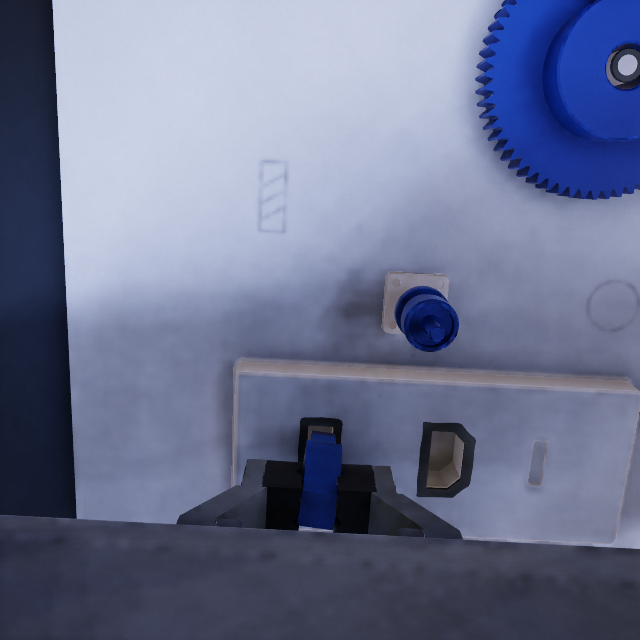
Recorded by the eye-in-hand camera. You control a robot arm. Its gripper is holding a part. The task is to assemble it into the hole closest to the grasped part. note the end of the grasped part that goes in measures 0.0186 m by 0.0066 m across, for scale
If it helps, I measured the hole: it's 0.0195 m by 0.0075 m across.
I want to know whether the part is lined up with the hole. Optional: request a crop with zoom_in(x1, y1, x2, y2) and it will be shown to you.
zoom_in(270, 390, 410, 530)
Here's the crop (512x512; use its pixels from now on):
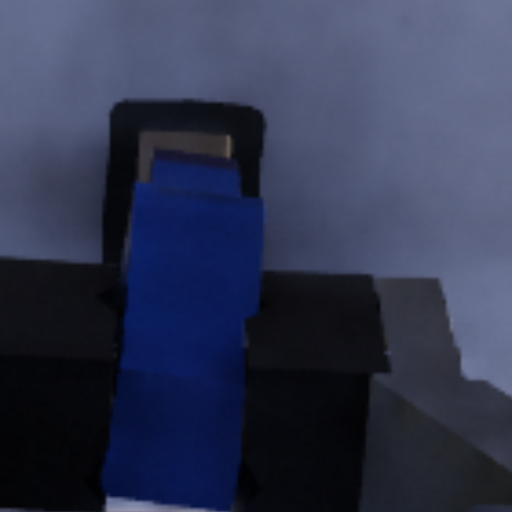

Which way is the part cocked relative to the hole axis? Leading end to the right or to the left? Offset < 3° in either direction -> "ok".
ok

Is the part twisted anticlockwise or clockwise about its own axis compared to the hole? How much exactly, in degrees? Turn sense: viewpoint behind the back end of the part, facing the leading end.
6° clockwise

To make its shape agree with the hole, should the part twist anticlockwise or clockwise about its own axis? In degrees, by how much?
6° anticlockwise

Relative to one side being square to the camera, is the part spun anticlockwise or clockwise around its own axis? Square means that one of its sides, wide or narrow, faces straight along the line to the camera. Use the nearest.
Clockwise

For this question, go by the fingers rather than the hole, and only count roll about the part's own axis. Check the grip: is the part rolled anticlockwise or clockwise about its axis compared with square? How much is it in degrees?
5° clockwise
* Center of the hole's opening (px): [179, 244]
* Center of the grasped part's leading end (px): [177, 260]
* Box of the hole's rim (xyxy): [127, 128, 233, 356]
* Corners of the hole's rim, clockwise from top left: [138, 128], [233, 133], [220, 356], [127, 352]
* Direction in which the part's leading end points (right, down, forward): [0.00, -0.25, 0.97]
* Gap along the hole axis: 4.3 mm
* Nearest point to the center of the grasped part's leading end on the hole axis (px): [179, 269]
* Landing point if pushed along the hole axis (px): [177, 236]
